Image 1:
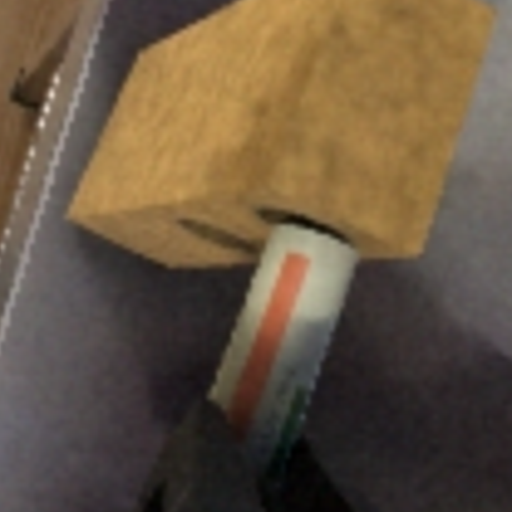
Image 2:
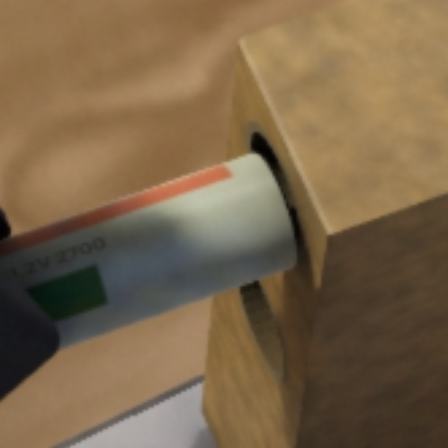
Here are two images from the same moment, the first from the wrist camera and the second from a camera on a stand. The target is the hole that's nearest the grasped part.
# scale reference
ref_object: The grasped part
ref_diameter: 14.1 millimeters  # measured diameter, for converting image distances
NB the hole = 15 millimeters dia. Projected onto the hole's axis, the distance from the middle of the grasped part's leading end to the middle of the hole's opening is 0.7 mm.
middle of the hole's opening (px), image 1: (302, 227)
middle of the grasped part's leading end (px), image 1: (317, 237)
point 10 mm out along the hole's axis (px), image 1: (280, 285)
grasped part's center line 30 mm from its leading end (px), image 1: (253, 413)
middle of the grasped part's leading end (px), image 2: (278, 208)
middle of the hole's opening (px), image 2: (275, 192)
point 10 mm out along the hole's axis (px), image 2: (197, 220)
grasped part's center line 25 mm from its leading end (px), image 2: (79, 277)
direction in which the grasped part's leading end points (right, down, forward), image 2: [0.92, -0.30, 0.27]
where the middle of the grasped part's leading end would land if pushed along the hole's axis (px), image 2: (284, 206)
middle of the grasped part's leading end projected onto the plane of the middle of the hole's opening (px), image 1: (318, 233)
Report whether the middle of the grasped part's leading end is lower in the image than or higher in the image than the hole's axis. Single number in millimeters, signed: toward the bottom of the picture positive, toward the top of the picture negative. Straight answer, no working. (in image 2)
1.9
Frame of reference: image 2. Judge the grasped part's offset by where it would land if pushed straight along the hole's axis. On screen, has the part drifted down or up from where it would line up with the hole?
Down
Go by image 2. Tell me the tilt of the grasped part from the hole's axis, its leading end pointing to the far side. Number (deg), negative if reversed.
1
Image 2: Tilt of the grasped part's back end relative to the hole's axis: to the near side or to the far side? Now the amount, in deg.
near side, 1°
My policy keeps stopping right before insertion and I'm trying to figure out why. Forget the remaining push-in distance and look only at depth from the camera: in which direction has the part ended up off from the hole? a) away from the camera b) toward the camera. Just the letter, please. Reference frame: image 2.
b
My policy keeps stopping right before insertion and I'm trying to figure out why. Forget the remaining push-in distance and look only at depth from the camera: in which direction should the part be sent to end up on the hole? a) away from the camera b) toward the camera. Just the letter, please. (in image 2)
a
